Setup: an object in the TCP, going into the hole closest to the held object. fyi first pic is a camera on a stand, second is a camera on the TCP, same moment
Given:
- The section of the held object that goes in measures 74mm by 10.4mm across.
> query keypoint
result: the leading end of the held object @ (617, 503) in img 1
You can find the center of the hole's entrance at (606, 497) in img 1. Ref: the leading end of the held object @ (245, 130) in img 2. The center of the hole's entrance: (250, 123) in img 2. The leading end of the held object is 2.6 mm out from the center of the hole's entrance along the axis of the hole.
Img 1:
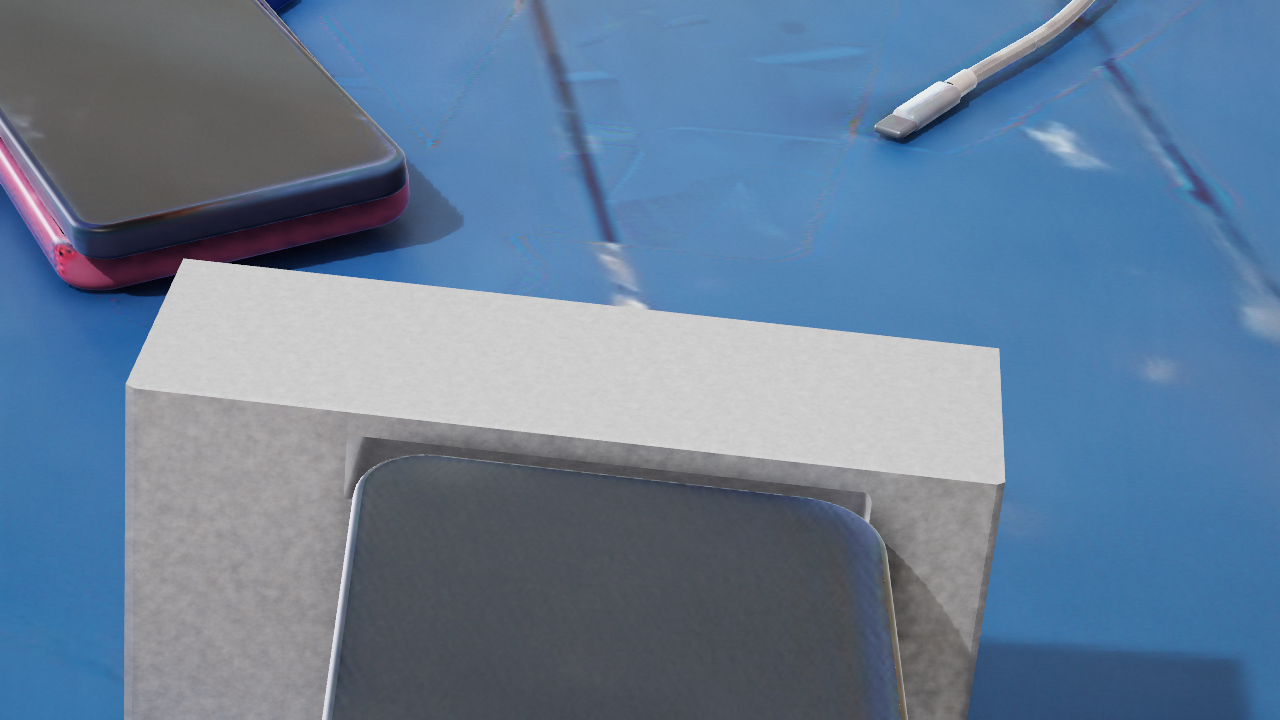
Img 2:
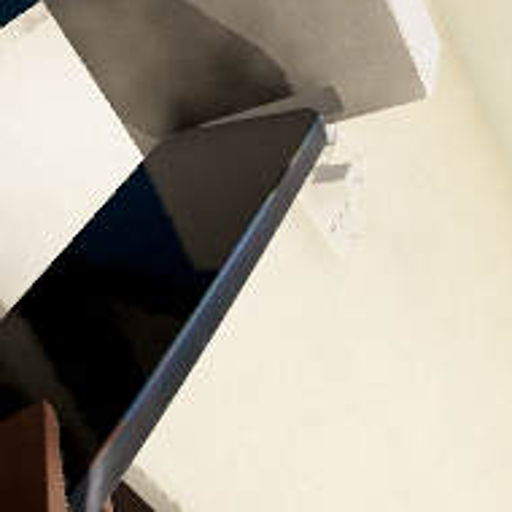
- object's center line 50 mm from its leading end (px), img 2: (183, 212)
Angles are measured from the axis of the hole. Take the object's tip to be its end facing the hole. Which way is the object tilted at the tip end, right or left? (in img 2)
Right
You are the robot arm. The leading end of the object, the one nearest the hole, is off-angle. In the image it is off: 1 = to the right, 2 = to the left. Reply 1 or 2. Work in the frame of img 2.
1
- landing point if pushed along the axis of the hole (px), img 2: (247, 126)
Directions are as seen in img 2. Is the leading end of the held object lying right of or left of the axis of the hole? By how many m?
left, 0.0004 m
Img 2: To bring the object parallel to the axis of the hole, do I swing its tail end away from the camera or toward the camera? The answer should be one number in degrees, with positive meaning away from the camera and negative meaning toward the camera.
-3
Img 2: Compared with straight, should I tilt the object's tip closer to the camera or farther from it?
Farther from the camera.
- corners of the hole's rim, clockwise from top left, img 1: (346, 434), (873, 493), (863, 559), (343, 501)
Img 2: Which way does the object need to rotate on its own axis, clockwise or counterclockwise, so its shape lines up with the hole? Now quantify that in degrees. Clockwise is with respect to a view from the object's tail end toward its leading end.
counterclockwise, 3 degrees
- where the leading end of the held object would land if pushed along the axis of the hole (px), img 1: (619, 493)
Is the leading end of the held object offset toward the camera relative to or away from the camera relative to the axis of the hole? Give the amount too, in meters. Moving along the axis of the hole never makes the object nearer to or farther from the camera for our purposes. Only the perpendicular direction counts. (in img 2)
away, 0.0020 m
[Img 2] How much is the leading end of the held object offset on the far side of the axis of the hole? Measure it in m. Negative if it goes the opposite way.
0.0020
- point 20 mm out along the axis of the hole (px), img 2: (233, 153)
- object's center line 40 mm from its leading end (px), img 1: (617, 671)
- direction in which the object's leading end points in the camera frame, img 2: [0.50, -0.57, 0.65]
